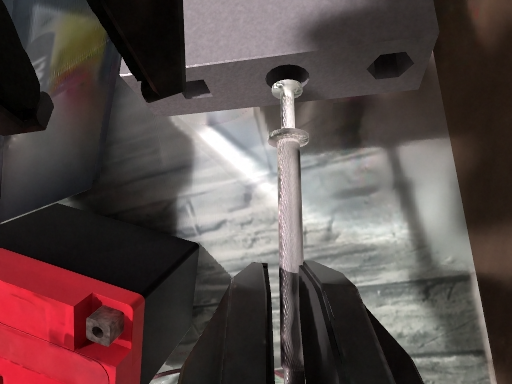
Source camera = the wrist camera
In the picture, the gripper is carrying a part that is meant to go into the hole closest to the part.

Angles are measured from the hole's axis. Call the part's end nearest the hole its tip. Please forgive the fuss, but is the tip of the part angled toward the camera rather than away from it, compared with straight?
Yes
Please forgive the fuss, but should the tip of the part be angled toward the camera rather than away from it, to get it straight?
No
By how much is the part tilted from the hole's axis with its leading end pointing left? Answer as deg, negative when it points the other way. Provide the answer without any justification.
0
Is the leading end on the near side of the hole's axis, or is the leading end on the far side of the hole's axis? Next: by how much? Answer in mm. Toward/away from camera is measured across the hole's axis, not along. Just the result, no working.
far side, 3.3 mm
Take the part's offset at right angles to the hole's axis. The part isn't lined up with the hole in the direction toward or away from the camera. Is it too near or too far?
Too far
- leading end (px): (287, 87)
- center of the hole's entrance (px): (287, 78)
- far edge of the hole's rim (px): (287, 91)
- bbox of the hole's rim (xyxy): [265, 64, 309, 91]
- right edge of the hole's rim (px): (309, 77)
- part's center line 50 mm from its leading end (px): (290, 241)
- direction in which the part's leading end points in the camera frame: [0.00, -0.96, 0.26]
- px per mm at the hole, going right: 3.2
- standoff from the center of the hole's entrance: 1.1 mm
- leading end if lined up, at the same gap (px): (287, 81)
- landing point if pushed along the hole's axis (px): (287, 84)
